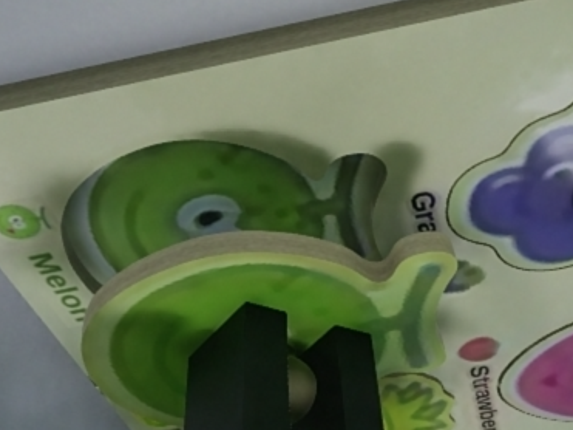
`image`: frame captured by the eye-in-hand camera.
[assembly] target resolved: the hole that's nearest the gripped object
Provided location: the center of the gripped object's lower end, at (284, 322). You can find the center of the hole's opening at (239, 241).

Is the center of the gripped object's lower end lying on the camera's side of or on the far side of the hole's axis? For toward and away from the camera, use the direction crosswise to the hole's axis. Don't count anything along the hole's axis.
Camera's side
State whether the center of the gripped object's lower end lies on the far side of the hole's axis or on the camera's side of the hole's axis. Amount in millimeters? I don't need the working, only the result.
Camera's side, 7.5 mm
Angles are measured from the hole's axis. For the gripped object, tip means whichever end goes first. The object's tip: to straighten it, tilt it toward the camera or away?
Away, by 4°.
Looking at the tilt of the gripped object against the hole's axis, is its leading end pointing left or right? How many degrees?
Left, 4°
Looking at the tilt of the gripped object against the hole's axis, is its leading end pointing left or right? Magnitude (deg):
Left, 4°
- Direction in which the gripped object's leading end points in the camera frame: [-0.17, -0.73, 0.66]
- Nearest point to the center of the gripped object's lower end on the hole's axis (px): (236, 349)
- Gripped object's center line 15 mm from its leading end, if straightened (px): (285, 403)
